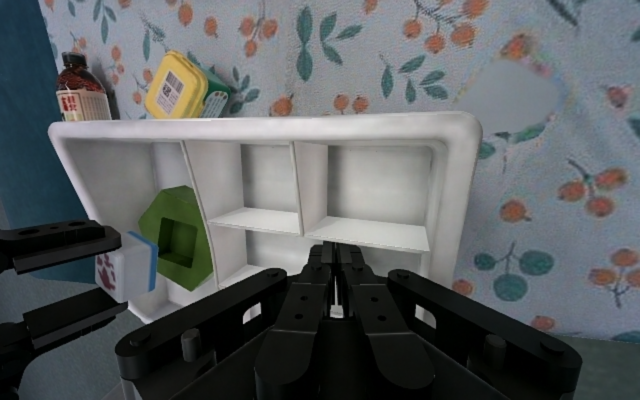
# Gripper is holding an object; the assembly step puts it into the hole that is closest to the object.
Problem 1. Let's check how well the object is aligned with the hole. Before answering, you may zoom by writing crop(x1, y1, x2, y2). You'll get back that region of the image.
crop(70, 180, 210, 320)
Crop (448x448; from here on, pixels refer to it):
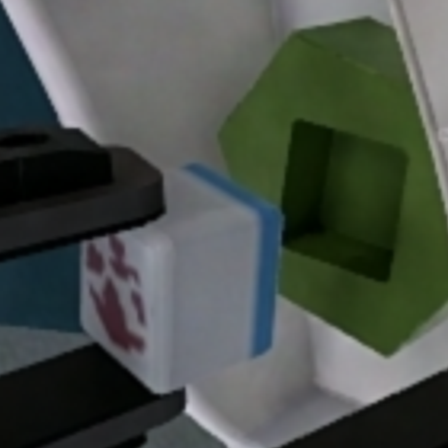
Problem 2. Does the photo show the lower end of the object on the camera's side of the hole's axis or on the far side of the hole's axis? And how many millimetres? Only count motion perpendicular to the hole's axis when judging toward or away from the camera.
camera's side, 2.6 mm
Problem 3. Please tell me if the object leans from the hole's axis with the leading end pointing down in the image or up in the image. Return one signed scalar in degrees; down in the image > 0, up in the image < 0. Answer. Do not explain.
+7
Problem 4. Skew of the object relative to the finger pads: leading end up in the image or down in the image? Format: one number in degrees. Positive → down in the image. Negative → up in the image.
+2
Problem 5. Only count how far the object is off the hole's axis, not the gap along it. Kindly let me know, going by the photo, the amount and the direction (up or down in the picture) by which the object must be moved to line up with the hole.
Up, 1.9 mm
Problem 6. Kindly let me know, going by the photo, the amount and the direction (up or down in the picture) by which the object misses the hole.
Down, 1.9 mm
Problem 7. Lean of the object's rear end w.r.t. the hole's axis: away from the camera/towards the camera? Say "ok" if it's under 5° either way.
away
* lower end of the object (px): (237,252)
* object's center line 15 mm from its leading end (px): (142,282)
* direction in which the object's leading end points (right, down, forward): [0.53, -0.15, 0.83]
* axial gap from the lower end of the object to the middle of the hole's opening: 25.2 mm
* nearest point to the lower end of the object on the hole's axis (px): (225,247)
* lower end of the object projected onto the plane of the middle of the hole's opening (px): (350,204)
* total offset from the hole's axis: 3.2 mm
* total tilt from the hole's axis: 12°
